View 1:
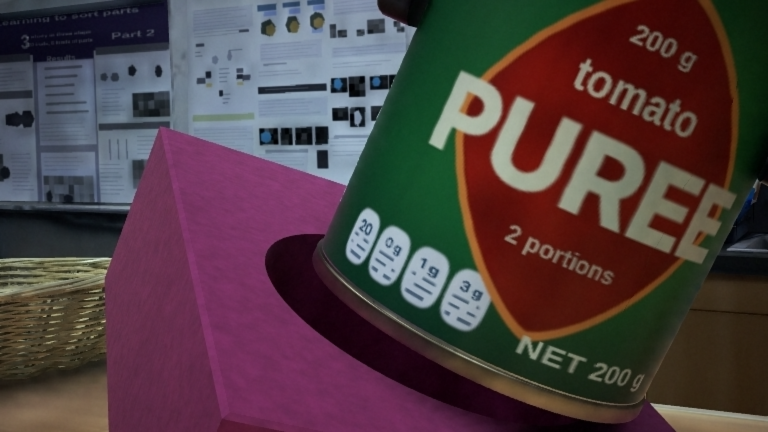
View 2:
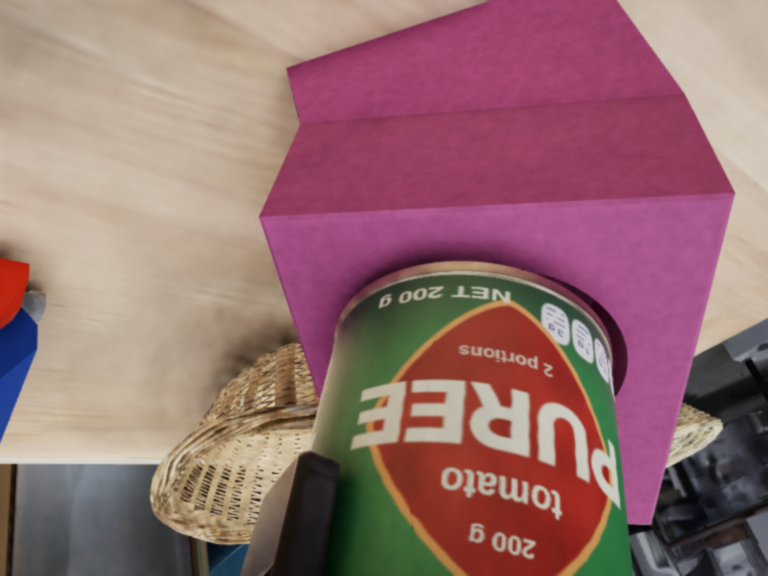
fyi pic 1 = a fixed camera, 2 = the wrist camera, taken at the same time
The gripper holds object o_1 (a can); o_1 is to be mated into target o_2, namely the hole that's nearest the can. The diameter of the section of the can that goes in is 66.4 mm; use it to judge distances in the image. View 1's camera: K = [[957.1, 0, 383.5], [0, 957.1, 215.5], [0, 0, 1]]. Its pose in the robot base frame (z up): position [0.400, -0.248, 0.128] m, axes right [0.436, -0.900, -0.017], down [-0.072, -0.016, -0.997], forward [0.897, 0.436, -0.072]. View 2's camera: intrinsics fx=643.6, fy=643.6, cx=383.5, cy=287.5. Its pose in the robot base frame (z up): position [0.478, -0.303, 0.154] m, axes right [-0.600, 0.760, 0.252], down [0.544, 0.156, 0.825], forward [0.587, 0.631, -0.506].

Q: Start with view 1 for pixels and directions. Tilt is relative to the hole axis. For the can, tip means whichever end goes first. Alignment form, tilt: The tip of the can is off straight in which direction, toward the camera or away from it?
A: The tip is off straight by 5° toward the camera.
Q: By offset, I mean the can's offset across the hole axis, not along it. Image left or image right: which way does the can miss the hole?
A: Image right
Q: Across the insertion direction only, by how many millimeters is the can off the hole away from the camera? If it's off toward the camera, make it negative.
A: -6.5 mm
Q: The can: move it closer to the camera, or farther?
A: Farther
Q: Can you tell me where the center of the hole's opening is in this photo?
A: (431, 318)
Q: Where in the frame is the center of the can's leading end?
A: (473, 327)
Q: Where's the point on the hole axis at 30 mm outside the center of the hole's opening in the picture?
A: (495, 182)
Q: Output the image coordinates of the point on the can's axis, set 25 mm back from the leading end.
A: (531, 207)
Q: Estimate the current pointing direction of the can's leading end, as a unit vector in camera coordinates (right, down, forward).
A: [-0.40, 0.90, 0.17]
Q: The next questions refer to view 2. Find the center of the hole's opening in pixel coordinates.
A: (485, 369)
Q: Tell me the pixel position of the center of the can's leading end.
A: (468, 356)
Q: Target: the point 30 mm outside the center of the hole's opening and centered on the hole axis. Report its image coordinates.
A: (485, 471)
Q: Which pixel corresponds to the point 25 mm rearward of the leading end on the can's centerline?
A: (461, 448)
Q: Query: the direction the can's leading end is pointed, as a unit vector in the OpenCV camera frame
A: [0.15, -0.73, 0.67]
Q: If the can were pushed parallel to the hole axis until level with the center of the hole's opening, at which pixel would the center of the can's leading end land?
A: (469, 343)
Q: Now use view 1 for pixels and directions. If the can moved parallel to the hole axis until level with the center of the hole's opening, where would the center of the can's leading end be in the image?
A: (464, 347)
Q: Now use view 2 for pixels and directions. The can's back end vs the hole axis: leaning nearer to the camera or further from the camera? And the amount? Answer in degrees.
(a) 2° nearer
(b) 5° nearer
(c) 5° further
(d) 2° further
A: c
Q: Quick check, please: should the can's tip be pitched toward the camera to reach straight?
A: No
